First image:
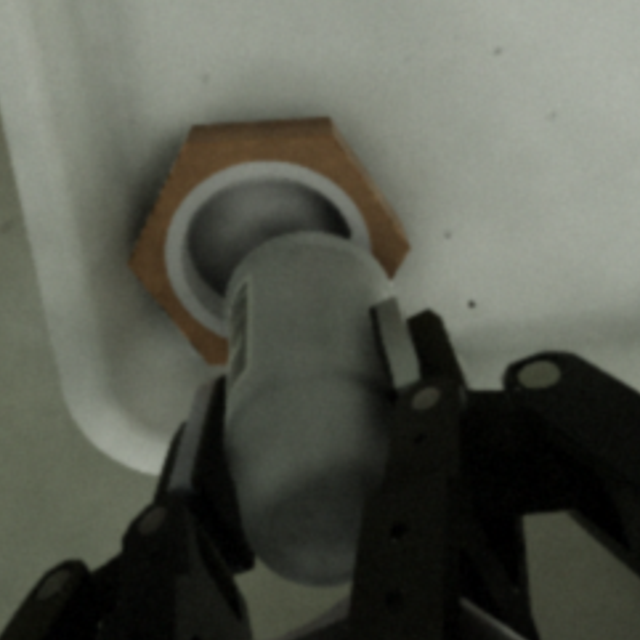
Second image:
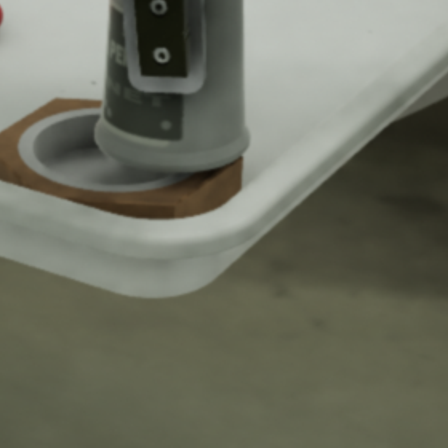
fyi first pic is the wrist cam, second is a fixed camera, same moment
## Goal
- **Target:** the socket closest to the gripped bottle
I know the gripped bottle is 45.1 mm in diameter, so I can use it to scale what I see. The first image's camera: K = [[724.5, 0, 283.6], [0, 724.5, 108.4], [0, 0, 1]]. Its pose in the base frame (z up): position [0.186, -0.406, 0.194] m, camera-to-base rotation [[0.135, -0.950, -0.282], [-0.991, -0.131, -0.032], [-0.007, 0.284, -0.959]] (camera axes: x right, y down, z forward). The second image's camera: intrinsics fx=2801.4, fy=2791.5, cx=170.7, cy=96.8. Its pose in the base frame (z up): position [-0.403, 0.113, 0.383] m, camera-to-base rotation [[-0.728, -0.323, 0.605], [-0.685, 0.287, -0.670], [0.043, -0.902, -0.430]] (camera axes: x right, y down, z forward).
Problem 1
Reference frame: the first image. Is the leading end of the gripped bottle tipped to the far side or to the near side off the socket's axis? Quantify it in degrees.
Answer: 1° to the far side
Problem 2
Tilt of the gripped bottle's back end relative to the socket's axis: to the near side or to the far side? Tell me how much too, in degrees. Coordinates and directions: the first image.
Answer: 1° to the near side
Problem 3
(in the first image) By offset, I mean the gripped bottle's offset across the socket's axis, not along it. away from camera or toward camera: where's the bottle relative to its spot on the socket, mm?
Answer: away from camera, 13.3 mm
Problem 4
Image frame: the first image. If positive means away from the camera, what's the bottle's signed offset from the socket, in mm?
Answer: +13.3 mm
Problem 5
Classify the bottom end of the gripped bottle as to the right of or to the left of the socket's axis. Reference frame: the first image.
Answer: Right
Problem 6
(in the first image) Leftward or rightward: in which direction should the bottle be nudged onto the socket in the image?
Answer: Leftward
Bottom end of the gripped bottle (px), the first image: (309, 308)
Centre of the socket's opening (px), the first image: (268, 257)
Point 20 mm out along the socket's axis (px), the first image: (265, 297)
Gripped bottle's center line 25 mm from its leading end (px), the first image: (312, 364)
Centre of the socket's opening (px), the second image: (112, 148)
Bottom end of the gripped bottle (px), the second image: (172, 139)
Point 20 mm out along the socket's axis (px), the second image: (114, 86)
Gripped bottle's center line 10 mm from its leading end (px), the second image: (173, 108)
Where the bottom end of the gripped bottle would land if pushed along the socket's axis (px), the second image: (171, 149)
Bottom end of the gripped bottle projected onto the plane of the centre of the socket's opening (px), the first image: (308, 302)
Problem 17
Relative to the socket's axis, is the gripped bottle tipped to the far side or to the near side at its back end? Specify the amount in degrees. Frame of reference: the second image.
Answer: 1° to the far side
